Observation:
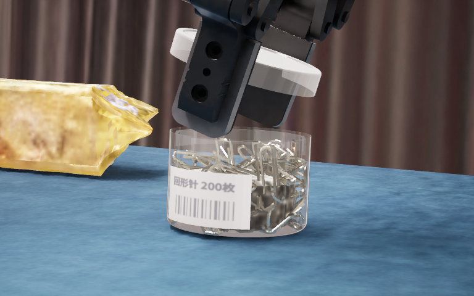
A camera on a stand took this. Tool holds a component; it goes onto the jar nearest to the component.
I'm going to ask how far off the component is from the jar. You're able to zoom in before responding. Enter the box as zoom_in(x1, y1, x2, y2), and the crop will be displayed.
zoom_in(130, 0, 340, 210)
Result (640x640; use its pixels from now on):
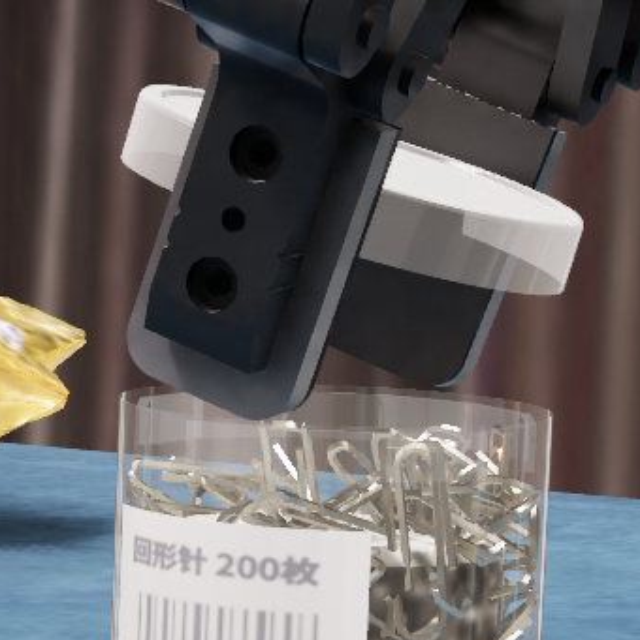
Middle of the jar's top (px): (335, 410)
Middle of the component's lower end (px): (343, 221)
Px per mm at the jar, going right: 8.0
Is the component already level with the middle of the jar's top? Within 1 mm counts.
No
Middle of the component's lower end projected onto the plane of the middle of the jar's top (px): (334, 411)
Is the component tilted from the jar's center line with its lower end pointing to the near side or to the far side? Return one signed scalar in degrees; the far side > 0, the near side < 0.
4.4
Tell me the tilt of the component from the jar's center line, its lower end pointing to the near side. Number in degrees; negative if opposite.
-4.4
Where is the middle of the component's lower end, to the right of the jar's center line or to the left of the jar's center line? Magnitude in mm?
0 mm
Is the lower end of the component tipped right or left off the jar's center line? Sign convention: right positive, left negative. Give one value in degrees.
-14.2
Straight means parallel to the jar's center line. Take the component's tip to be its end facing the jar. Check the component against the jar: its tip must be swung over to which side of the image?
Right
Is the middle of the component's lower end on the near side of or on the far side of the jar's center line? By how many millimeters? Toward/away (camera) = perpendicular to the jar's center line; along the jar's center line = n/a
Hard to tell from this view: somewhere between 9 mm to the near side and 2 mm to the far side. I'd look again from closer, or from another side.
